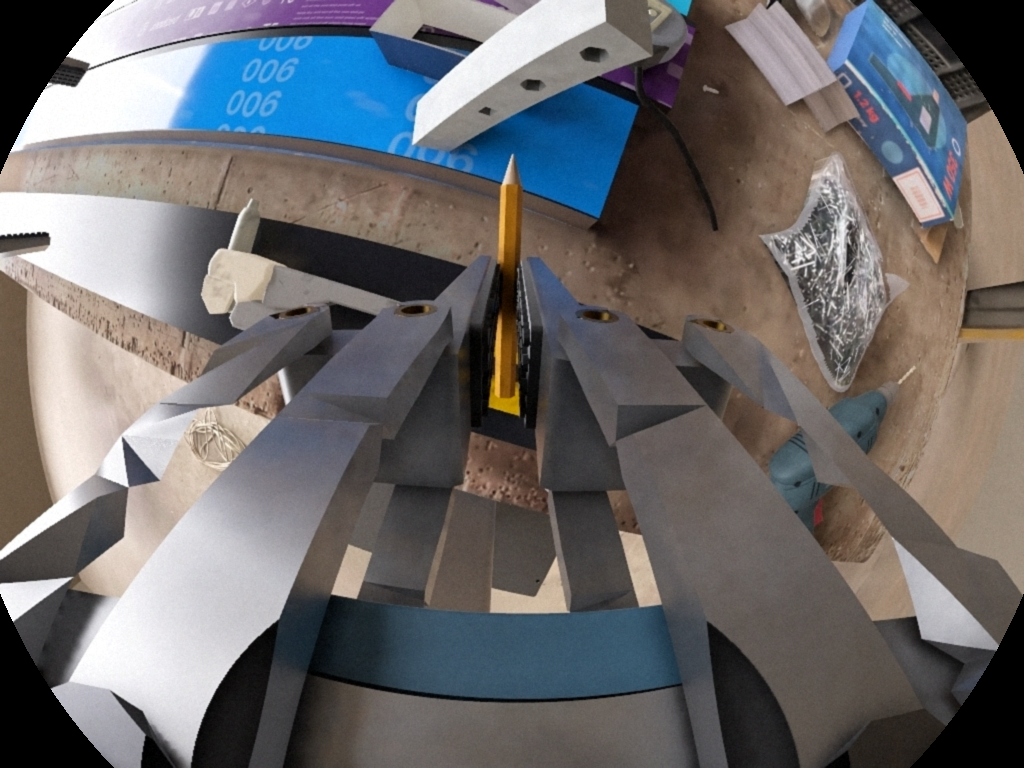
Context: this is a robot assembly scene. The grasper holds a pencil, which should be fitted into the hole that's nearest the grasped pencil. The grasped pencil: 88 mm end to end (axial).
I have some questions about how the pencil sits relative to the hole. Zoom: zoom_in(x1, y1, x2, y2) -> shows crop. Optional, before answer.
zoom_in(410, 20, 640, 250)
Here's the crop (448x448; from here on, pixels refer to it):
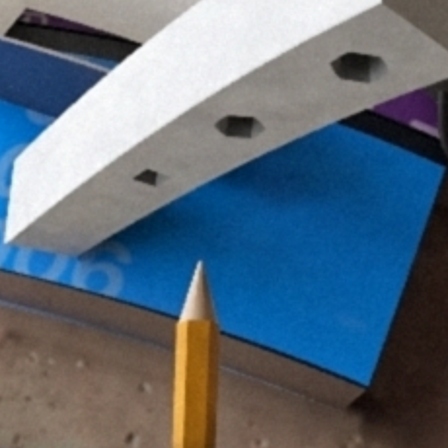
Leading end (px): (200,261)
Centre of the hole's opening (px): (239,127)
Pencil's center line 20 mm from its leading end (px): (197,366)
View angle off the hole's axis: 58°
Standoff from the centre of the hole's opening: 36 mm
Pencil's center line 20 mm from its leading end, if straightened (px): (194,364)
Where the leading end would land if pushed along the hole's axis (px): (211,101)
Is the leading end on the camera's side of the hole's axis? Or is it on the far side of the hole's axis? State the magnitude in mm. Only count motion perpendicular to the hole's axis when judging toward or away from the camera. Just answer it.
10 mm to the camera's side
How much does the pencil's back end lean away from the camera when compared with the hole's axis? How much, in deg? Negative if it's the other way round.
+5
